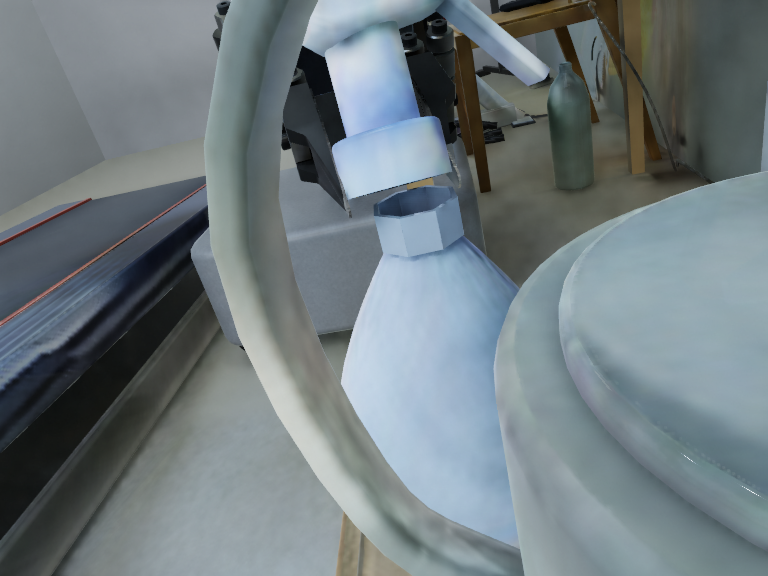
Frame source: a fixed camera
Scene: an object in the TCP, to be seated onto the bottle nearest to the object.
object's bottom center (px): (398, 186)
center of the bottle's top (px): (413, 200)
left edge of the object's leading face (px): (345, 200)
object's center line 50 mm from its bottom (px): (353, 10)
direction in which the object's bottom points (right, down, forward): [0.26, 0.95, 0.16]
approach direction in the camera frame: [0.23, 0.87, 0.45]
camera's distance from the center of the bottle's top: 17.0 cm
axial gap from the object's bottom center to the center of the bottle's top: 6 mm
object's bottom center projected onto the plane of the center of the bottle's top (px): (403, 206)
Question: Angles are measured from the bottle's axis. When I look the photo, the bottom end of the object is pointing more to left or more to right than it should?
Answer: right
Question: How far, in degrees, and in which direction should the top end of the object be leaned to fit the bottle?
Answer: 2° to the right
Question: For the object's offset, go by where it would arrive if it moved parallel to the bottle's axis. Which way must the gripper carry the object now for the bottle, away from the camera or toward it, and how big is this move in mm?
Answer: Away from the camera, 3 mm.
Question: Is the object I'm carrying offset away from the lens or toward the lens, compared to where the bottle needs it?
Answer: It's offset toward the lens.
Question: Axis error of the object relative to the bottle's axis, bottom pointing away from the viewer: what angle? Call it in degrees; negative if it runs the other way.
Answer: -17
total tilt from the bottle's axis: 17°
